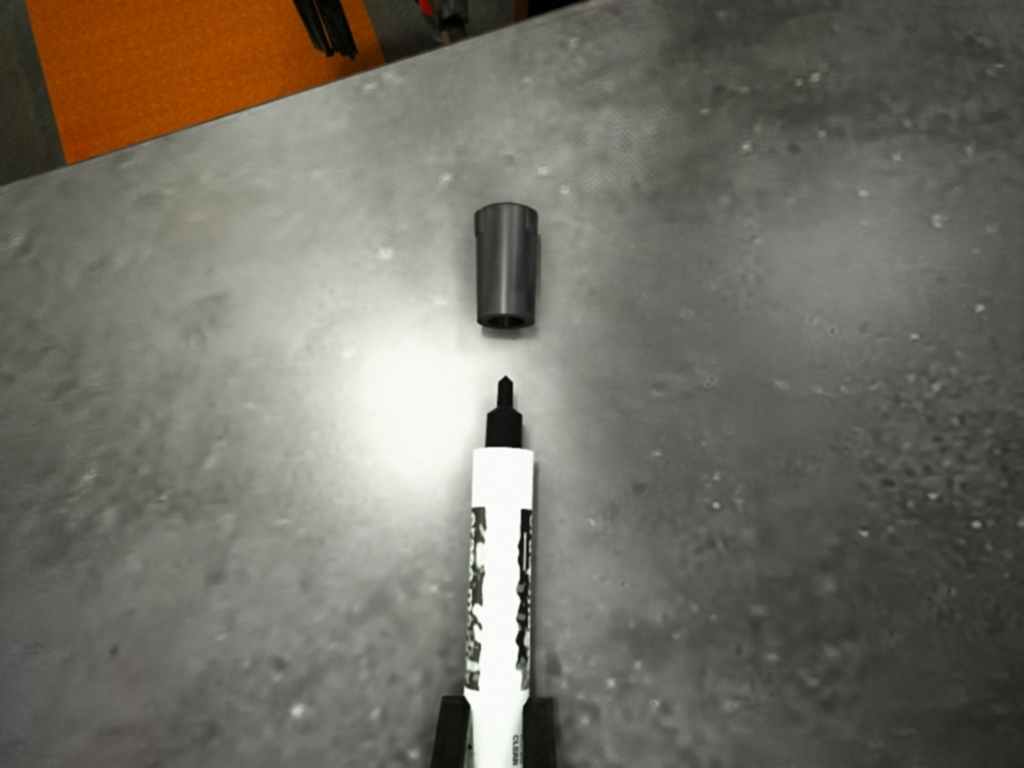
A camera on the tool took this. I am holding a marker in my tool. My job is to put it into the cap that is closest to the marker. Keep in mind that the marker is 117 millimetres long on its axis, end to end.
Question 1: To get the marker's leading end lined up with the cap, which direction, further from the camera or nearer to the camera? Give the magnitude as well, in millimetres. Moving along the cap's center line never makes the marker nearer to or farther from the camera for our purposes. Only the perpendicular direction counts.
1.6 mm further

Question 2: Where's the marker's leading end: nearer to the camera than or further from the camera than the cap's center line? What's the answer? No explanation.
nearer

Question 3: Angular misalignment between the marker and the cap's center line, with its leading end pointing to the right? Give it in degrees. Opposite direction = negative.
+1

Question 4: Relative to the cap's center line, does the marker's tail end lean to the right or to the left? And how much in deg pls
1° left

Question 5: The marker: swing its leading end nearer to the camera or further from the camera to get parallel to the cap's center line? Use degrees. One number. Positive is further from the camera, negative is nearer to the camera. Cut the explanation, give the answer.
-3

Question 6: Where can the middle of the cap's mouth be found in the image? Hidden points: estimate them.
[505, 321]

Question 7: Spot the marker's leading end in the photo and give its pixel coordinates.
[505, 375]

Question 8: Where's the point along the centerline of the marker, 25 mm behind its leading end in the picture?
[503, 467]

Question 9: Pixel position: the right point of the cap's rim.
[525, 321]

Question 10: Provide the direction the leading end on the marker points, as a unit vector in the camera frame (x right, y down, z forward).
[0.03, -0.97, 0.24]

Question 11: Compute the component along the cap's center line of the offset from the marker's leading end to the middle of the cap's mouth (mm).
15.5

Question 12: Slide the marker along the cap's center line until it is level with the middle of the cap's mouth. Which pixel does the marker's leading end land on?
[506, 320]

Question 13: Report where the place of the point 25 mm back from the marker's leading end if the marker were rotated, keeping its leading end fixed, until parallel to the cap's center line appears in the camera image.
[504, 467]
